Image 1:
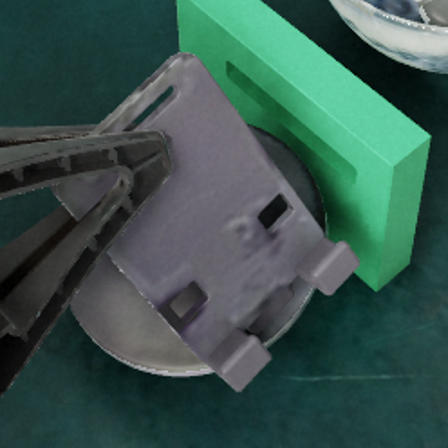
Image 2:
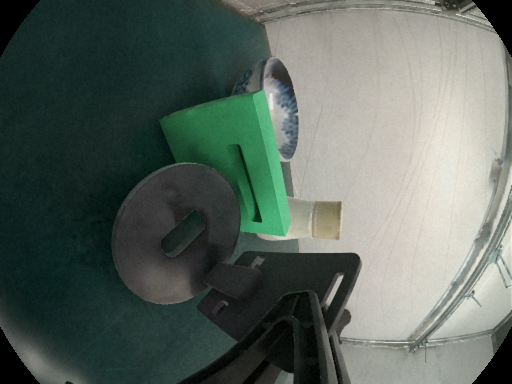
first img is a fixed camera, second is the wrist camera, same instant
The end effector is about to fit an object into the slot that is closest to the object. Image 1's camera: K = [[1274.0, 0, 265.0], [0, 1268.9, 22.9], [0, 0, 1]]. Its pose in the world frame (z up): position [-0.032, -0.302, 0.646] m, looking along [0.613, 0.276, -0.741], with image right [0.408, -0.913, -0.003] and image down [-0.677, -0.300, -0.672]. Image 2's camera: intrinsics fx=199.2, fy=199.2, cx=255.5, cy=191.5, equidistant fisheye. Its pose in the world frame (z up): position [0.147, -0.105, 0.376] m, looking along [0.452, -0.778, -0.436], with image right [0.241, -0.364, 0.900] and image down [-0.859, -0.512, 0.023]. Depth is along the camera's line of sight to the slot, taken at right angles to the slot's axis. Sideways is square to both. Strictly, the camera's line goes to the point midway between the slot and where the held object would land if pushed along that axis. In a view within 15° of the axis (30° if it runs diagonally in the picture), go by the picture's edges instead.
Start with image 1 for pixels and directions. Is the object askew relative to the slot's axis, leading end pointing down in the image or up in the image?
Up
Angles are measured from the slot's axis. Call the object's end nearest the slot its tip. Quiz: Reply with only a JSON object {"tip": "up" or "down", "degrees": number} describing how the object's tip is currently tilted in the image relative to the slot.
{"tip": "up", "degrees": 8}
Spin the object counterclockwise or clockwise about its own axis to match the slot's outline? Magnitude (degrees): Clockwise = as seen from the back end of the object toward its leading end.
1° counterclockwise
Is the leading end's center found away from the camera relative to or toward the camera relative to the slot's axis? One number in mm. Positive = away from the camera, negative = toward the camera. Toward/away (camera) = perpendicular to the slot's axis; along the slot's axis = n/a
+5.9
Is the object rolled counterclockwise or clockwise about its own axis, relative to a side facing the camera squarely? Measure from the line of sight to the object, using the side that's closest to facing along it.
Counterclockwise
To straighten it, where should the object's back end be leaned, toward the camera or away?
It should be leaned toward the camera.
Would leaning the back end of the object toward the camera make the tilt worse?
No
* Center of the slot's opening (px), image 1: (289, 120)
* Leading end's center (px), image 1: (287, 147)
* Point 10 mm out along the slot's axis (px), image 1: (266, 137)
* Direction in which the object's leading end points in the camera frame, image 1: [0.69, -0.67, 0.27]
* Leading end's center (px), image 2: (234, 194)
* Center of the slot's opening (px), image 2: (246, 188)
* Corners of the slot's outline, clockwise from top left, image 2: (225, 145), (239, 143), (263, 222), (251, 221)
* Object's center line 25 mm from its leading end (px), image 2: (208, 218)
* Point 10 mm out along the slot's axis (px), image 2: (239, 197)
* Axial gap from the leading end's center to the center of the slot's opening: 3.3 mm
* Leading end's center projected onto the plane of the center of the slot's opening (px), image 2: (236, 191)
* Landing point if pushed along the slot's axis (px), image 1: (295, 141)
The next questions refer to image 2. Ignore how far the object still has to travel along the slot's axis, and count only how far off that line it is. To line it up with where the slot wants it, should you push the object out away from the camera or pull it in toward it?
Pull in
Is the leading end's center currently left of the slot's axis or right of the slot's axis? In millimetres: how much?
3.8 mm left
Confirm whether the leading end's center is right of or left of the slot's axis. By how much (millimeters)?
3.8 mm left
